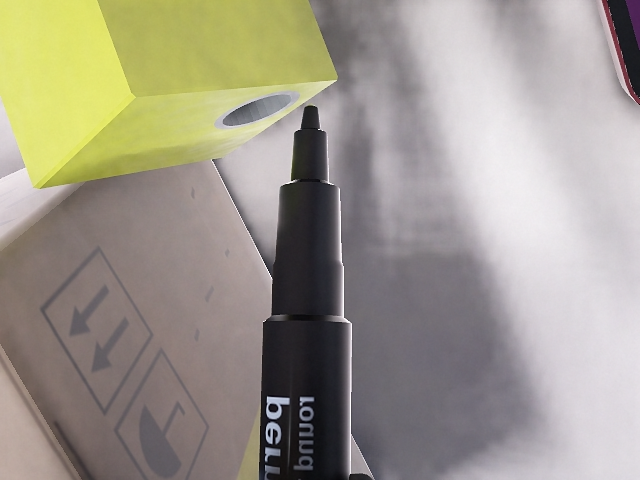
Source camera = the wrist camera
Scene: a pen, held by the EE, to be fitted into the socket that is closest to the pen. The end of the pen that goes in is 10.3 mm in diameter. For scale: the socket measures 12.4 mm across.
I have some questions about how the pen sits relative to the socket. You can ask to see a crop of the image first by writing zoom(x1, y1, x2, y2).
zoom(90, 0, 470, 380)
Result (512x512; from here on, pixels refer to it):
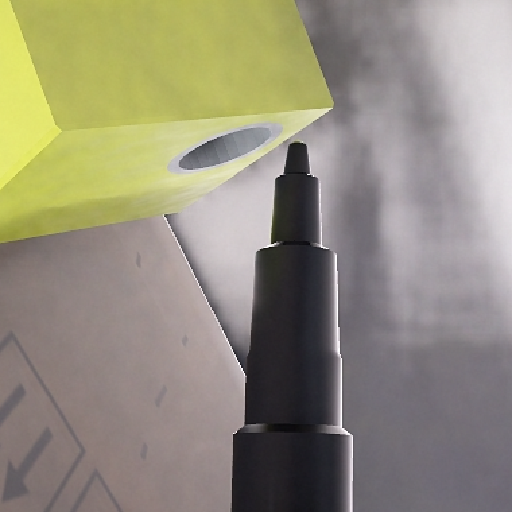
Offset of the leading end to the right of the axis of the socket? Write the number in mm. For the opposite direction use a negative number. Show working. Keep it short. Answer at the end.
Leading end at (297, 138), socket at (225, 149)
Gap along the axis ≈ 2.0 mm
Pushed straight in, it lands at (292, 123)
Its miss has a component of 71.4 px to the right
Scale that way ≈ 7.97 px/mm
Offset = 71.4 / 7.97 = 9.0 mm
So: +9.0
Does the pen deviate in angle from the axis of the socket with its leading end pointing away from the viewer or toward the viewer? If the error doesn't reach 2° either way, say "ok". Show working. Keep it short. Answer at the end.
If it were straight, the pen would be seen about 76° from end-on
It's seen about 69° from end-on
Its back end leans 76 - 69 = 7° toward the viewer, so its leading end points away from the viewer
So: Away
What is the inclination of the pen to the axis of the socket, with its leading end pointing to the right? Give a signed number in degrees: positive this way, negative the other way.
+21
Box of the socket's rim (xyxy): [178, 127, 271, 169]
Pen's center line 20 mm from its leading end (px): (295, 294)
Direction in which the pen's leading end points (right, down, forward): [0.01, -0.99, 0.17]
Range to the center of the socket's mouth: 12.1 cm
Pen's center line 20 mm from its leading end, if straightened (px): (354, 287)
